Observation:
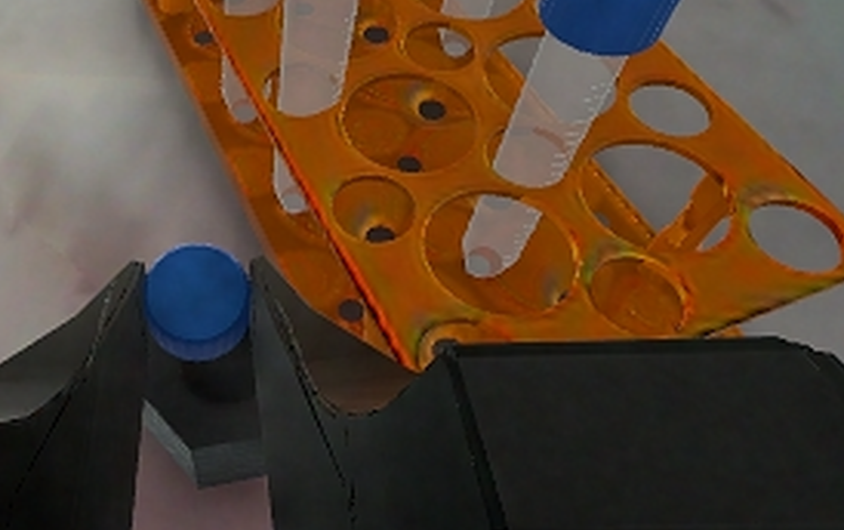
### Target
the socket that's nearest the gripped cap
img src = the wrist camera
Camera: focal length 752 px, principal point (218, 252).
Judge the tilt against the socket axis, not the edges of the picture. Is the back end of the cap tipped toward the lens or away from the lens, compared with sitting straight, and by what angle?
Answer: Toward the lens, 13°
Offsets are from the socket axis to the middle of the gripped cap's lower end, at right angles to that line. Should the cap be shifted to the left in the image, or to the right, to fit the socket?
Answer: It should be shifted to the right.
